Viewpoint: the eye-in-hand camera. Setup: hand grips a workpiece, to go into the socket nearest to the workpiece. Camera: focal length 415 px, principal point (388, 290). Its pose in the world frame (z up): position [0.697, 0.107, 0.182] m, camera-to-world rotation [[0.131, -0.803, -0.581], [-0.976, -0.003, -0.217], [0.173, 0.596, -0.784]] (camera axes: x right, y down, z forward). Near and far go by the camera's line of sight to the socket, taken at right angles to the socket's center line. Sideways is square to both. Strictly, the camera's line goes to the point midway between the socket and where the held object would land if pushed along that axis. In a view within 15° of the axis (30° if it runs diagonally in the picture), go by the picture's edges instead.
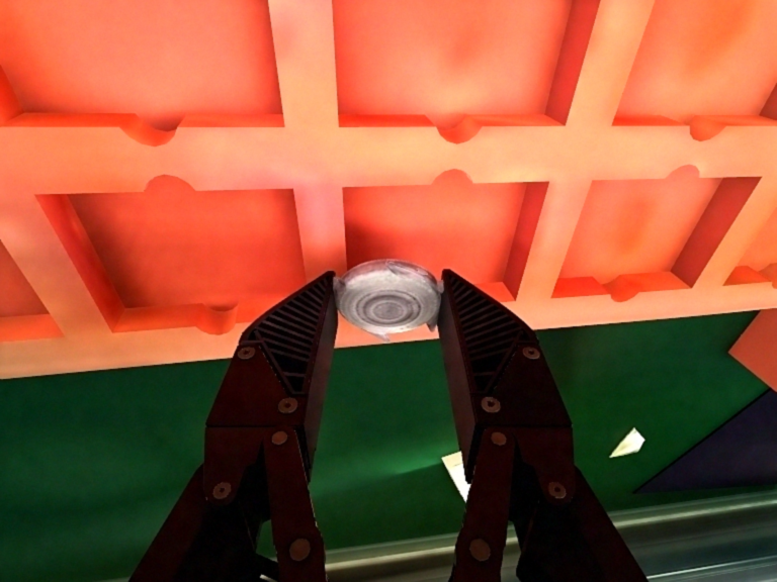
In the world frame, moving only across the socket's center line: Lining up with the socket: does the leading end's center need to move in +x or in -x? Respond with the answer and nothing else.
+x
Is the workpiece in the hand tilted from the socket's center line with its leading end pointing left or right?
Right
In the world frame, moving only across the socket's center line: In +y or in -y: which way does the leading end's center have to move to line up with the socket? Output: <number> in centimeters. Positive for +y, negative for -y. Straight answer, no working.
-2.30
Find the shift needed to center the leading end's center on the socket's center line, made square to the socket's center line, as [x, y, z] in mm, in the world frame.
[13.1, -23.0, 0.0]
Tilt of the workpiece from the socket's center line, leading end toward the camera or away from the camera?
Toward
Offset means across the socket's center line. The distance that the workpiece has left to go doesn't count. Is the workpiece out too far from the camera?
Yes
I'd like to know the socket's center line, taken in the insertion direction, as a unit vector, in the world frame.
[0.00, 0.00, -1.00]
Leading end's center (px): (388, 290)
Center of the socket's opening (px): (441, 251)
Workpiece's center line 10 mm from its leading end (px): (388, 310)
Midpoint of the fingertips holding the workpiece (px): (388, 294)
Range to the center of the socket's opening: 17.7 cm
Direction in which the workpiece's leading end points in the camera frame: [0.00, -0.79, 0.61]
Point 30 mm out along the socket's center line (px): (463, 294)
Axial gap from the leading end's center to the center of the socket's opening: 0.99 cm
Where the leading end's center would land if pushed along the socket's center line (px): (384, 276)
